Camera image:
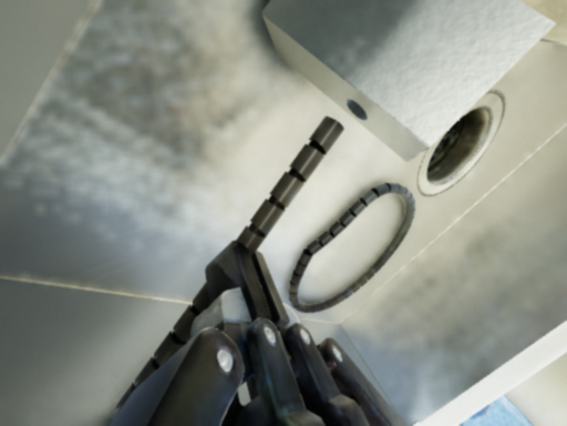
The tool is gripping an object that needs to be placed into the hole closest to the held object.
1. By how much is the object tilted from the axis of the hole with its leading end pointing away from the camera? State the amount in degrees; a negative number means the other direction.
9
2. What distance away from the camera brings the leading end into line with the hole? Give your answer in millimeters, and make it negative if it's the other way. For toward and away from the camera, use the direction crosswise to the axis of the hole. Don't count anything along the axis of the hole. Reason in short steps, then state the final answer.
Leading end at x=335, y=121, hole at x=356, y=110
Gap along the axis ≈ 7.3 mm
Pushed straight in, it lands at x=347, y=108
Its miss has a component of 5.9 px further from the camera
Scale that way ≈ 0.83 px/mm
Offset = 5.9 / 0.83 = 7.1 mm
=> -7.1
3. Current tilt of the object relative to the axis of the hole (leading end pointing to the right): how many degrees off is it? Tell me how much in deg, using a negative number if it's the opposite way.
-6
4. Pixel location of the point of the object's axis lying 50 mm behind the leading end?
x=271, y=209
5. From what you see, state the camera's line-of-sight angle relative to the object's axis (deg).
66°
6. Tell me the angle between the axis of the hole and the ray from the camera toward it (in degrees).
71°
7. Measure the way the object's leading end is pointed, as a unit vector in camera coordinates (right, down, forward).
[0.59, -0.81, -0.03]
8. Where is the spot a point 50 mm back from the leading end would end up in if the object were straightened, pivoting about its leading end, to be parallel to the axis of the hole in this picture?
x=264, y=201
